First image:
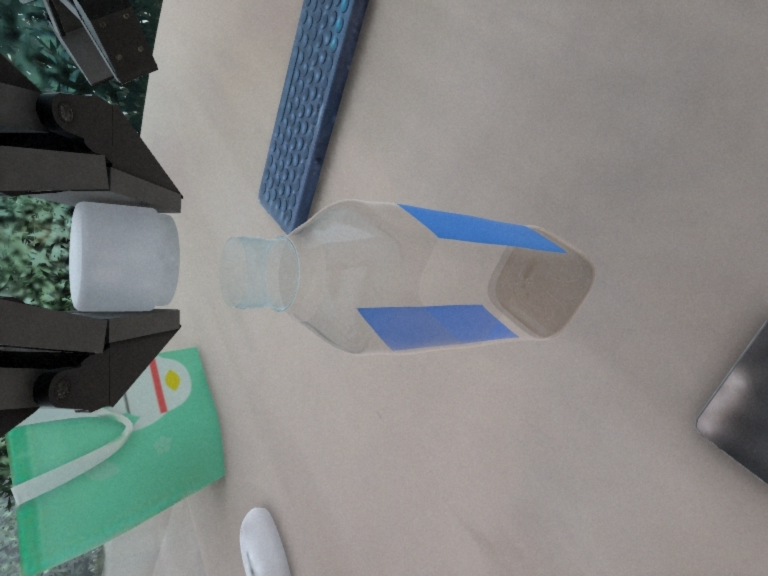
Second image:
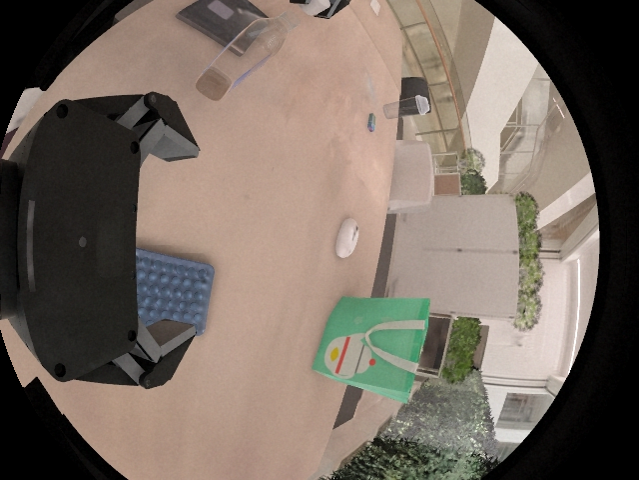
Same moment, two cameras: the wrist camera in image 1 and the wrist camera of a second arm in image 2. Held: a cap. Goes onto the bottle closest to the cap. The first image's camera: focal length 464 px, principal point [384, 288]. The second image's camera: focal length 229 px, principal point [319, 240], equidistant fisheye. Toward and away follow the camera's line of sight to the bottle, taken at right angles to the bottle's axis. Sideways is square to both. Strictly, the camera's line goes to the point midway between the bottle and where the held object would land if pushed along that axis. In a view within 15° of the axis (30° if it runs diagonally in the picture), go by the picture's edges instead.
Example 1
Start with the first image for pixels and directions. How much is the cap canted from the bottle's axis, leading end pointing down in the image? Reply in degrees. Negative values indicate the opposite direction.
0

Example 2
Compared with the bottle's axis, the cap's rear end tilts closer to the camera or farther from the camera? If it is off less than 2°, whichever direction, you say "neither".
neither

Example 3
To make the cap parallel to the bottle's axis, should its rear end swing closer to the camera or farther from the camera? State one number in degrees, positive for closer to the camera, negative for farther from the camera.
0
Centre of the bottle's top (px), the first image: [237, 272]
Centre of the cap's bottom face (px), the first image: [166, 260]
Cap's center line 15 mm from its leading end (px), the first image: [113, 257]
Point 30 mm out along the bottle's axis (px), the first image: [145, 270]
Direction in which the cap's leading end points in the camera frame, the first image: [0.77, 0.01, 0.64]
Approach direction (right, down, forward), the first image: [0.77, 0.00, 0.64]
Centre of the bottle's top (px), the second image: [292, 18]
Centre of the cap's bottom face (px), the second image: [305, 6]
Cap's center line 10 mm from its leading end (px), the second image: [312, 2]
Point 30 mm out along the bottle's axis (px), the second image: [311, 6]
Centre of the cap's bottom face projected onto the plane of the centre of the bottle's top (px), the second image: [290, 16]
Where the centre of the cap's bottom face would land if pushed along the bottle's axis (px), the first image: [240, 263]
